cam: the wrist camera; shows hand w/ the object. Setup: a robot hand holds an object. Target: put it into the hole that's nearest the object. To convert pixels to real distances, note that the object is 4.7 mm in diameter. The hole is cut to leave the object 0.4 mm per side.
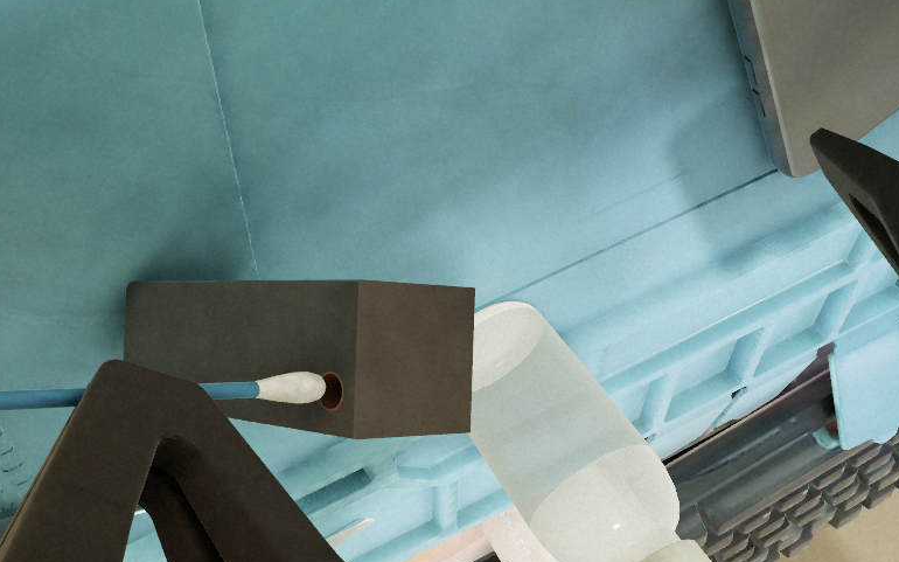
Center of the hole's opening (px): (330, 391)
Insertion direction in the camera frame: [0.77, 0.05, 0.64]

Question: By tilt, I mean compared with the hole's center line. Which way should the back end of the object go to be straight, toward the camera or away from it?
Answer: Away from the camera, by 7.1°.

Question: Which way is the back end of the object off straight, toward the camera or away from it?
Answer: Toward the camera, by 7.1°.
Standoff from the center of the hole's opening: 1.7 mm
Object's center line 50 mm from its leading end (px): (41, 398)
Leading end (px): (321, 386)
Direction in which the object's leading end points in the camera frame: [0.68, 0.04, 0.73]

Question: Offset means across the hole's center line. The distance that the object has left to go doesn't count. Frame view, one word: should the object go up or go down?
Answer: down

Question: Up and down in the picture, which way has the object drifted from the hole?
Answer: Up
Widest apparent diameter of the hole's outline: 35 px
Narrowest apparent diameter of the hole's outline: 23 px
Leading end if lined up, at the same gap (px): (321, 391)
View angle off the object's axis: 42.4°
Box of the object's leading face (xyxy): [312, 373, 331, 399]

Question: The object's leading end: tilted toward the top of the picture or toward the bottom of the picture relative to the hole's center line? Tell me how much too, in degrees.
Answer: Up, 1.0°

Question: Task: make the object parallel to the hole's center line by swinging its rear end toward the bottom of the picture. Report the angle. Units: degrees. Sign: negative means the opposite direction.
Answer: -1.0
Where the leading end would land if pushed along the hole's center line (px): (330, 386)
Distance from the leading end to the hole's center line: 0.7 mm
